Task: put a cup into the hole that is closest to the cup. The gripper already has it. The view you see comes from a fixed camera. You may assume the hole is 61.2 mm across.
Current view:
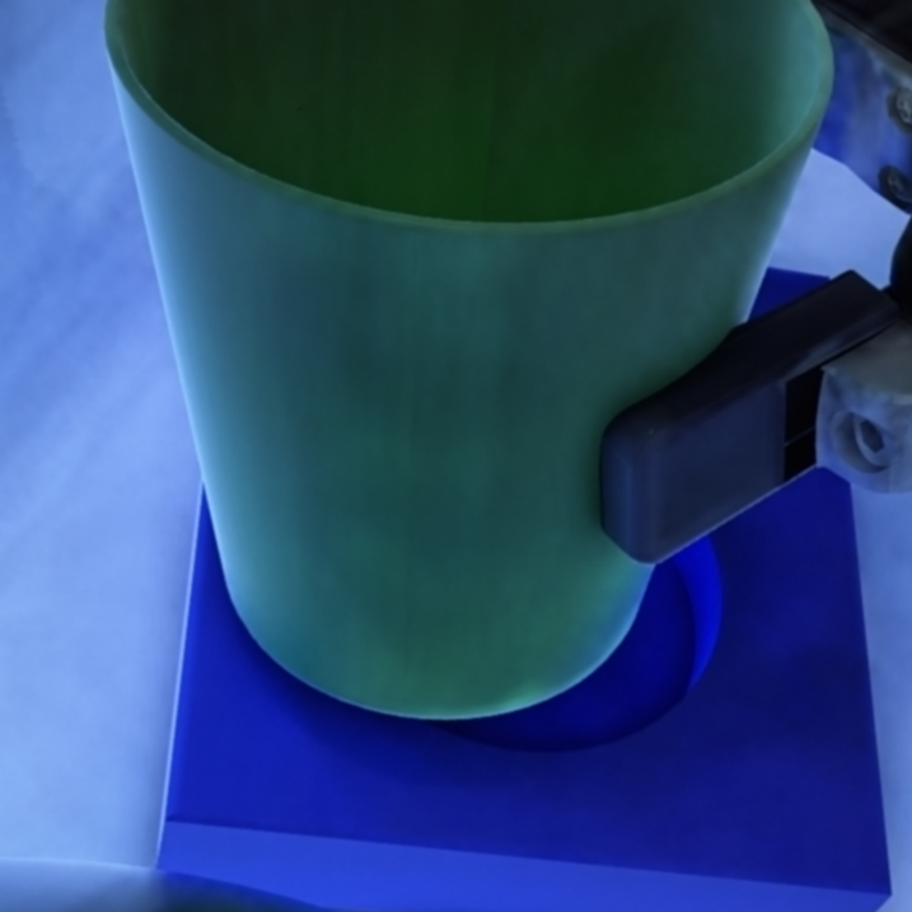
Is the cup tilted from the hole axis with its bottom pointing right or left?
Right

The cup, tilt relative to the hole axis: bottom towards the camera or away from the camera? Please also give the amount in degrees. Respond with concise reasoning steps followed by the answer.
Bottom at (434, 571)
50 mm back along its center line: (456, 275)
If it were straight, that would be at (514, 343)
The difference has a component of 52.2 px away from the camera
At about 6.4 px/mm, that's 52.2 / 6.4 = 8.2 mm
Its rear end leans asin(8.2 / 50) = 9° that way, so its bottom points towards the camera
Answer: 9° towards

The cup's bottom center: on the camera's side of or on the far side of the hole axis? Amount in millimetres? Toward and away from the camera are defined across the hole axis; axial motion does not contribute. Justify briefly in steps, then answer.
Bottom at (434, 571), hole at (520, 565)
Gap along the axis ≈ 9.6 mm
Pushed straight in, it lands at (422, 606)
Its miss has a component of 74.3 px towards the camera
Scale that way ≈ 5.75 px/mm
Offset = 74.3 / 5.75 = 12.9 mm
Answer: 12.9 mm to the camera's side
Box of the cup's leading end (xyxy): [228, 437, 637, 725]
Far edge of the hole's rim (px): (576, 413)
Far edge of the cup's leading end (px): (492, 444)
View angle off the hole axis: 35°
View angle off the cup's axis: 45°
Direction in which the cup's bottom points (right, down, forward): [-0.08, 0.69, 0.72]
